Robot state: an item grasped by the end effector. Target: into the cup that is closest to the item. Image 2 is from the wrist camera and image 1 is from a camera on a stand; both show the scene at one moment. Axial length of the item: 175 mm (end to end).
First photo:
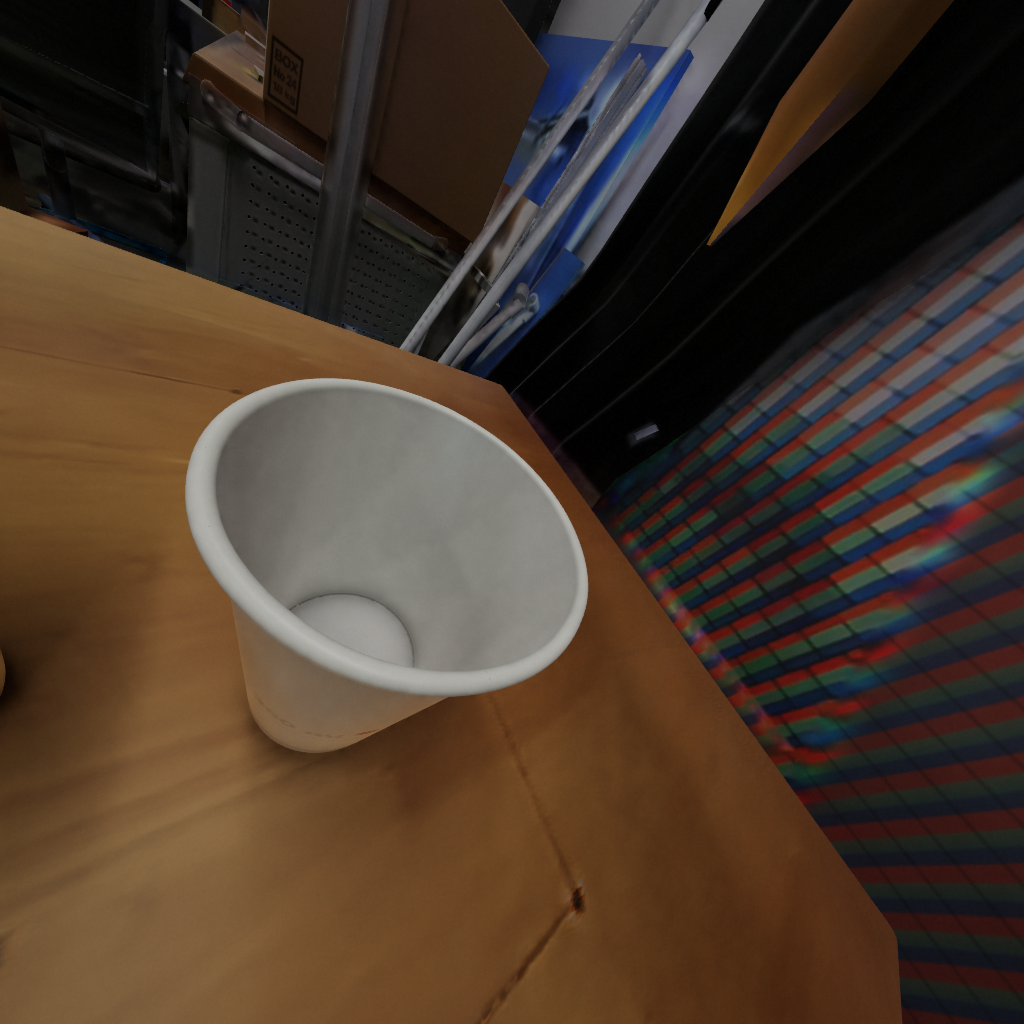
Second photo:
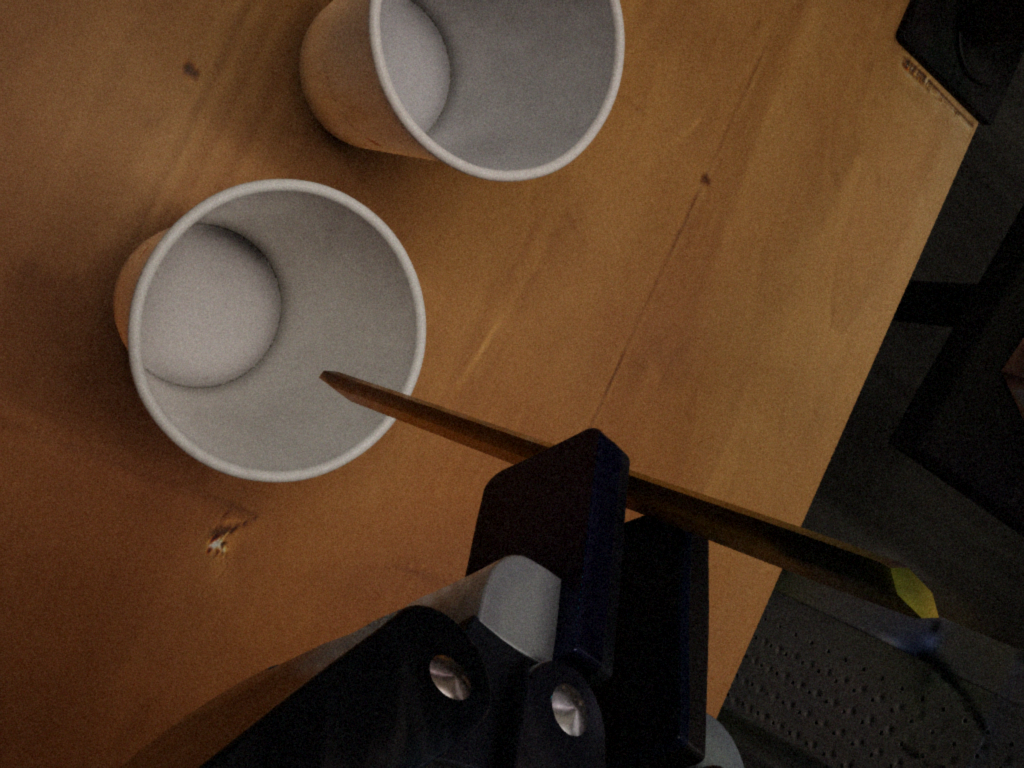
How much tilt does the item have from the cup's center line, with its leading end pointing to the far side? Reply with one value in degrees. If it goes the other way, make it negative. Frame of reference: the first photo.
0
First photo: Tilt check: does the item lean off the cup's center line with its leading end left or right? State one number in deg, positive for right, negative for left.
1
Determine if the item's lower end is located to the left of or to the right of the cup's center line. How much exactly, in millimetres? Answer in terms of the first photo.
Right, 13 mm
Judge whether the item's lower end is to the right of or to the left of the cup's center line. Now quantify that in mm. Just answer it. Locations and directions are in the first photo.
Right, 13 mm
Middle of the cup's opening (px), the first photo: (443, 493)
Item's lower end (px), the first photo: (708, 245)
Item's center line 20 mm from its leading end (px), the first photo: (864, 44)
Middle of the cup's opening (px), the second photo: (288, 334)
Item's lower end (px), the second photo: (320, 378)
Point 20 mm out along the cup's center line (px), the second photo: (311, 342)
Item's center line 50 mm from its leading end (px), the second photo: (408, 409)
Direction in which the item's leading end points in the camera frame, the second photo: [-0.50, -0.13, 0.86]
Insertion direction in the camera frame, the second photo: [-0.49, -0.14, 0.86]
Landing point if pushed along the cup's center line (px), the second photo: (244, 348)
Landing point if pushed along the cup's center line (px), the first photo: (489, 524)
